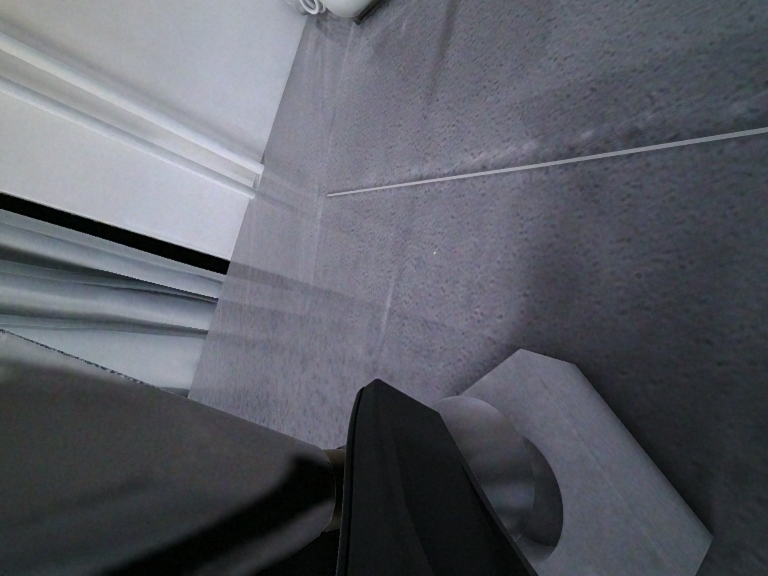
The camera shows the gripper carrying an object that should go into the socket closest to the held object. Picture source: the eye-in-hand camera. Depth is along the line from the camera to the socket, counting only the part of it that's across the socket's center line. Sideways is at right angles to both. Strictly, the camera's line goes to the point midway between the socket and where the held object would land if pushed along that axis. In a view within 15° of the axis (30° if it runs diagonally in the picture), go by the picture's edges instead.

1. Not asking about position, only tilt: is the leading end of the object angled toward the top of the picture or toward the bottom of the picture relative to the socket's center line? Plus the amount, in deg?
0°

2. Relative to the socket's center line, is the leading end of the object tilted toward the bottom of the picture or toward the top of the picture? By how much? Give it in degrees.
0°

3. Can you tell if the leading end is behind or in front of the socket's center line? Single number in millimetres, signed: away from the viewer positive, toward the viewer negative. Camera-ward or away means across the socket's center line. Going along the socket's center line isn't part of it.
-8.1

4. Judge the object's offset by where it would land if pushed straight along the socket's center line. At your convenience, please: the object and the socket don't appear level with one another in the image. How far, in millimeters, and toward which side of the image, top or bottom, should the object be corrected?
Toward the bottom, 7.6 mm

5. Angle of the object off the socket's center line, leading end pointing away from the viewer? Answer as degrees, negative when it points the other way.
5

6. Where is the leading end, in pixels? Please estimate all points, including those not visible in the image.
(462, 469)

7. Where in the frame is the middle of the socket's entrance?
(496, 490)

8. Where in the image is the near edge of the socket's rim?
(556, 480)

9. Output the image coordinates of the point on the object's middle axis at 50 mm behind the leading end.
(332, 487)

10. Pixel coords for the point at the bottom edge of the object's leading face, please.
(485, 557)

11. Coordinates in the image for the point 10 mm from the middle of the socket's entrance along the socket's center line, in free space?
(481, 494)

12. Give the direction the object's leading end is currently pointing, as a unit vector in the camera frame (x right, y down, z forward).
[0.66, 0.29, 0.69]

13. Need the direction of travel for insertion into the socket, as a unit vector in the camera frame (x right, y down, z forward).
[0.72, 0.25, 0.65]

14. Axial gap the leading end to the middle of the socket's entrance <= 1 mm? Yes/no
No

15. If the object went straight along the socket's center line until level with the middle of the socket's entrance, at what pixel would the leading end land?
(509, 462)
